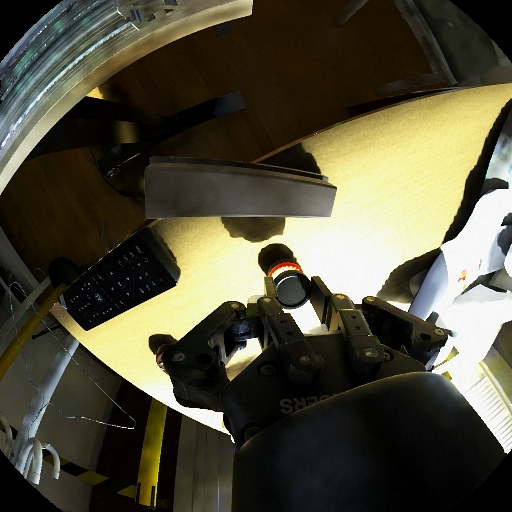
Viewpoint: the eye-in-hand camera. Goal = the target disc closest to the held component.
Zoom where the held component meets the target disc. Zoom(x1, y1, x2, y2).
zoom(210, 210, 310, 310)
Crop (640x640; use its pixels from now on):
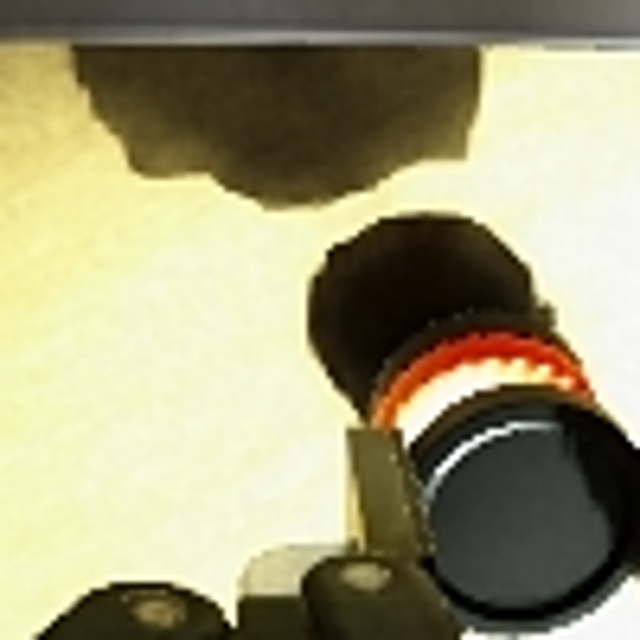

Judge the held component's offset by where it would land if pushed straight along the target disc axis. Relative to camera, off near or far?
Near

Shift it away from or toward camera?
Away

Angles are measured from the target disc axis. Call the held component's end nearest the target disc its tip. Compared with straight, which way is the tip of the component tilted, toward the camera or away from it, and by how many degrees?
Away from the camera, 11°

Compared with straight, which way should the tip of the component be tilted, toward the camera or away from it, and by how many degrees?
Toward the camera, 11°
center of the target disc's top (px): (492, 456)
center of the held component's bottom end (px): (517, 501)
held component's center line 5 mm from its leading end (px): (524, 520)
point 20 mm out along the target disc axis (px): (520, 548)
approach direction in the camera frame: [-0.06, -0.48, 0.88]
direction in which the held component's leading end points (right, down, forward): [-0.03, -0.30, 0.95]
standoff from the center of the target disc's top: 18 mm
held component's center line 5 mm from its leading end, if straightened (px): (525, 526)
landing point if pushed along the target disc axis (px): (492, 419)
